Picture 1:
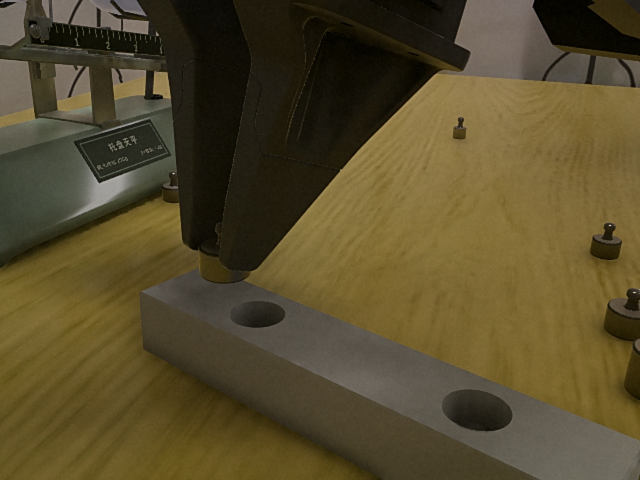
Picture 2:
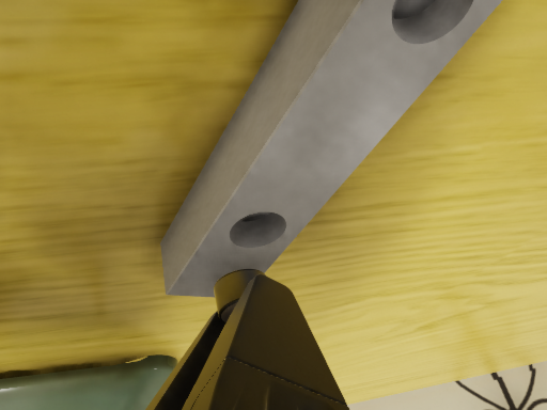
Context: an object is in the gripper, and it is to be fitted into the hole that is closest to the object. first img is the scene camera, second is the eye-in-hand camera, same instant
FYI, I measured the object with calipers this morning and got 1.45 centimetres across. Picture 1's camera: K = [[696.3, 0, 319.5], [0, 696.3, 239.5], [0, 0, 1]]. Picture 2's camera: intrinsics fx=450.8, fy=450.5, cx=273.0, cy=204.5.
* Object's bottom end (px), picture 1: (225, 273)
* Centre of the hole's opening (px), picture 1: (257, 313)
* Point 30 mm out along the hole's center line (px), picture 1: (257, 210)
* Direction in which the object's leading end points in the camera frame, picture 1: [-0.03, 0.92, 0.39]
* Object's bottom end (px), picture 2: (240, 282)
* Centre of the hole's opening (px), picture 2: (258, 230)
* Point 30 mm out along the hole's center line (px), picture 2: (286, 338)
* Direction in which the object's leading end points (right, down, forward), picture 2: [-0.24, -0.76, 0.61]
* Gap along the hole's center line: 8.1 mm
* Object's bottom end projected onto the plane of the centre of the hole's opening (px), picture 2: (234, 257)
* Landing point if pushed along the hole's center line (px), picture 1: (226, 298)
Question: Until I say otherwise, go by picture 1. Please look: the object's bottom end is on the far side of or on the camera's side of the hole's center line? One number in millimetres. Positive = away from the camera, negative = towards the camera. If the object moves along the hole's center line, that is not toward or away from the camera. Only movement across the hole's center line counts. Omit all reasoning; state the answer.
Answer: 9.5
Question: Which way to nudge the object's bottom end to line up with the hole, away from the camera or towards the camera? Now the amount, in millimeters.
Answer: 9.5 mm towards
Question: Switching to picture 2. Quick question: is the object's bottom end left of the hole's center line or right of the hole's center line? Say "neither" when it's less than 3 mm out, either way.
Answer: Left
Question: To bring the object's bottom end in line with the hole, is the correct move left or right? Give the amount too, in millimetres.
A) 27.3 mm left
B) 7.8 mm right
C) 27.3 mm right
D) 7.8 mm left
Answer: B
